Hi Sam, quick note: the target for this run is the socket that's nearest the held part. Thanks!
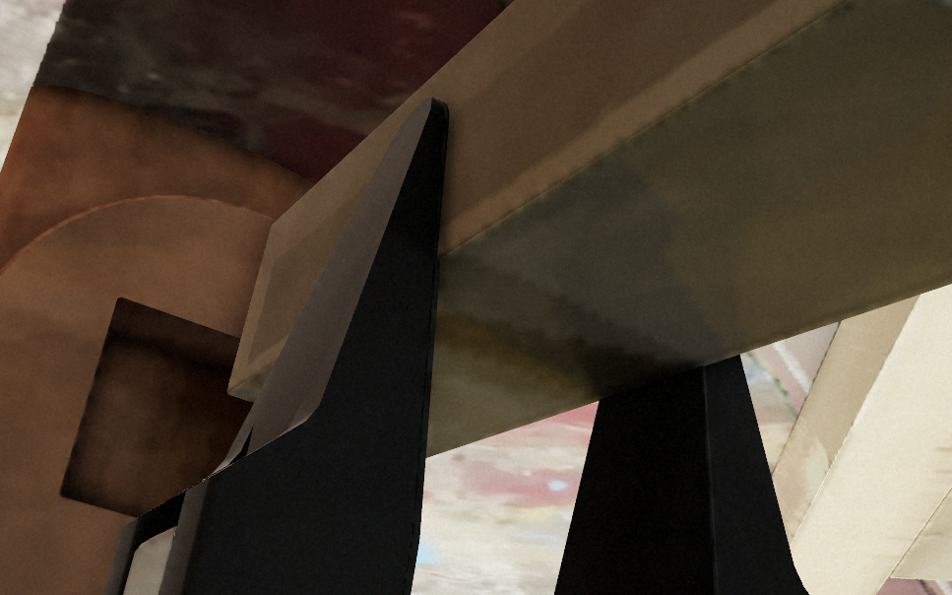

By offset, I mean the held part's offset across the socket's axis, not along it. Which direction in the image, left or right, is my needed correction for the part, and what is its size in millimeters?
Left, 8.4 mm
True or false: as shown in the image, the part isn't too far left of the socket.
True
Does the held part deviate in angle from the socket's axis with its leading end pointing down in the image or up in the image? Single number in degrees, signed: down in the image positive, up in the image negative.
-2.2
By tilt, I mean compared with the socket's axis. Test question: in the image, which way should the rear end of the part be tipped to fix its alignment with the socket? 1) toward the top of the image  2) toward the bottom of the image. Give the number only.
1
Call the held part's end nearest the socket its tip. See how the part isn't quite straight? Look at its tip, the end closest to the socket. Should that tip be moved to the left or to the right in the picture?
Left
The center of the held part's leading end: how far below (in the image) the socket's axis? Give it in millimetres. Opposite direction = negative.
-5.7
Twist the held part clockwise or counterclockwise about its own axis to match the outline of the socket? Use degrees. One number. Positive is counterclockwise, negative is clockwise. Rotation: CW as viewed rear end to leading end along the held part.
+0.5
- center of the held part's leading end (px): (347, 341)
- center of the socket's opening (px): (203, 427)
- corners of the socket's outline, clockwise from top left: (118, 296), (328, 369), (288, 561), (58, 495)
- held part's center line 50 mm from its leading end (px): (633, 173)
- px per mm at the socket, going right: 8.4
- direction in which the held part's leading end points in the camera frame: [-0.42, 0.29, 0.86]
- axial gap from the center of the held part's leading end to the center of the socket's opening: 20.8 mm
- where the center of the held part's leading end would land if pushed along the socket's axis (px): (273, 388)
